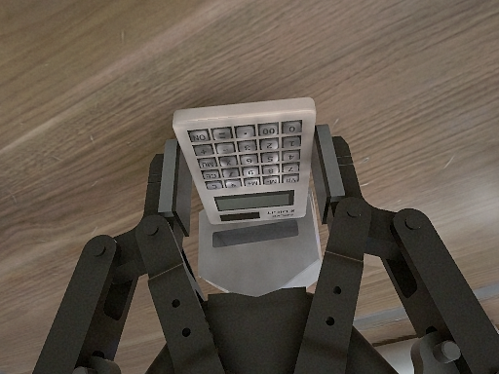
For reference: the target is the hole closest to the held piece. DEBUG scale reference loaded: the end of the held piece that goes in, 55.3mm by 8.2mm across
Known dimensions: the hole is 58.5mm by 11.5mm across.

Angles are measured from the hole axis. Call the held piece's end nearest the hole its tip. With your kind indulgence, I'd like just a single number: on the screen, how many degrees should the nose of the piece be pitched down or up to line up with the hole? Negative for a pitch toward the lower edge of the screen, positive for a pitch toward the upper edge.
+4°
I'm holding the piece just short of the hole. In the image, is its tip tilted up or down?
Down
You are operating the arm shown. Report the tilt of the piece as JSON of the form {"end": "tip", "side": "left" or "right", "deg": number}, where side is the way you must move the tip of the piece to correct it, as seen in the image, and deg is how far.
{"end": "tip", "side": "right", "deg": 10}
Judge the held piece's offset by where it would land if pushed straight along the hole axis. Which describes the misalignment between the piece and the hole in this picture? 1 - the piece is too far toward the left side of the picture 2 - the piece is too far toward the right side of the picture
2
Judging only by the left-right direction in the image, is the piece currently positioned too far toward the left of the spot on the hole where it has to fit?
No
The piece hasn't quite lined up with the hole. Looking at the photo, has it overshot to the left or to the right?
It has overshot to the right.
